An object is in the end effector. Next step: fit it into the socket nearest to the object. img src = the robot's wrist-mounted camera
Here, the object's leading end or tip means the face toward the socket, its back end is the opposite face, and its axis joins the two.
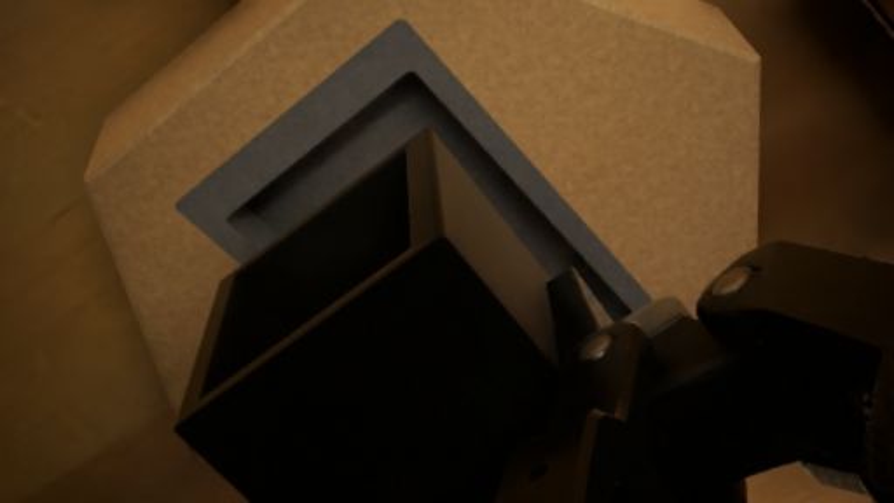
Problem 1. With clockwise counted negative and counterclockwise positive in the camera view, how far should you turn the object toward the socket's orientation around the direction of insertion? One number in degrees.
+3°

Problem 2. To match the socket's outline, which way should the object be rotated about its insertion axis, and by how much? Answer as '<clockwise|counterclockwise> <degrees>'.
counterclockwise 3

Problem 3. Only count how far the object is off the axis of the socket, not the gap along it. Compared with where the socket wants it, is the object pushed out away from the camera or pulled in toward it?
Pulled in

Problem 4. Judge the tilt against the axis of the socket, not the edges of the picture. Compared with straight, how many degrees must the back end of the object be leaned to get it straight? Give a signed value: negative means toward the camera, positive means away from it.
+9°

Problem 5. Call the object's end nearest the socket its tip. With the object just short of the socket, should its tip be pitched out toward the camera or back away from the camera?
Out toward the camera

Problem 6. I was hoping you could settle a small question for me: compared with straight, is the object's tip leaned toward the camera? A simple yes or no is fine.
No
